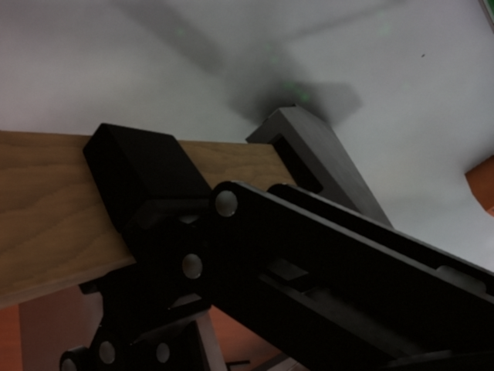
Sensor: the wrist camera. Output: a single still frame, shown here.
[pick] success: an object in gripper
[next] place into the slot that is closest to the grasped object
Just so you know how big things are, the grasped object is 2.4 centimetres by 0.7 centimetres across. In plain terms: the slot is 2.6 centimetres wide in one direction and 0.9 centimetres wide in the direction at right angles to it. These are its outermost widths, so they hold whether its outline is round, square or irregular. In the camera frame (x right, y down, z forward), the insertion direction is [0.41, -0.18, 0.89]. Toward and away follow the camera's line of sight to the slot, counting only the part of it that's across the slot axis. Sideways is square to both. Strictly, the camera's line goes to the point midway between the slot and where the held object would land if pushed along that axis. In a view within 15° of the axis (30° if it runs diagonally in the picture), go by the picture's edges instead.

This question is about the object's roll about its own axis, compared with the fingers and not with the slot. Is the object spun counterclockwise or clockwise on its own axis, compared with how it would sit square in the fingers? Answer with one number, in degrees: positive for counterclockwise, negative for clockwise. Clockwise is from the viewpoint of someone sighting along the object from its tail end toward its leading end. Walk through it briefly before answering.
Across its leading end, its midline runs from (263, 149) to (300, 209)
Square in the fingers, that would run from (259, 153) to (305, 205)
So it's rolled about 10° clockwise
Final answer: -10

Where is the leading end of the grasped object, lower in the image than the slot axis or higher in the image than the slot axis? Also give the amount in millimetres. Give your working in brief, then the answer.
Leading end at (281, 178), slot at (293, 167)
Gap along the axis ≈ 12.1 mm
Pushed straight in, it lands at (293, 173)
Its miss has a component of 5.3 px down in the image
Scale that way ≈ 2.76 px/mm
Offset = 5.3 / 2.76 = 1.9 mm
Final answer: 1.9 mm lower

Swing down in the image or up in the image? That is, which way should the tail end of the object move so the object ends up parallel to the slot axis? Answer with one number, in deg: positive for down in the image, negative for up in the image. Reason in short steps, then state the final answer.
Leading end at (281, 178)
50 mm back along its center line: (200, 188)
If it were straight, that would be at (209, 214)
The difference has a component of 26.8 px up in the image
At about 4.24 px/mm, that's 26.8 / 4.24 = 6.3 mm
Its tail end leans asin(6.3 / 50) = 7° that way, so its leading end points down in the image
Final answer: 7

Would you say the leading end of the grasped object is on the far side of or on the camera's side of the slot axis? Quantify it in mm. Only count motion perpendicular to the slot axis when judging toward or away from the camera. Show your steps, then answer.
Leading end at (281, 178), slot at (293, 167)
Gap along the axis ≈ 12.1 mm
Pushed straight in, it lands at (293, 173)
Its miss has a component of 2.2 px away from the camera
Scale that way ≈ 2.6 px/mm
Offset = 2.2 / 2.6 = 0.8 mm
Final answer: 0.8 mm to the far side

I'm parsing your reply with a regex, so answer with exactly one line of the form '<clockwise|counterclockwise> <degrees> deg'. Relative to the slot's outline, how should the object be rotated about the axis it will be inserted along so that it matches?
counterclockwise 4 deg

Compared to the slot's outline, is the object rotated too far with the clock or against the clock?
with

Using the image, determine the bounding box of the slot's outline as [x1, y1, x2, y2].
[262, 131, 324, 203]

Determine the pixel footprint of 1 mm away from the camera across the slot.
2.6

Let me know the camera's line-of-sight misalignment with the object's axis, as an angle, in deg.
23

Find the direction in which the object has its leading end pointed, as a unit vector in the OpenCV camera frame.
[0.46, -0.06, 0.89]

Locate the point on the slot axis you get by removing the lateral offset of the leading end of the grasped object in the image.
(281, 172)
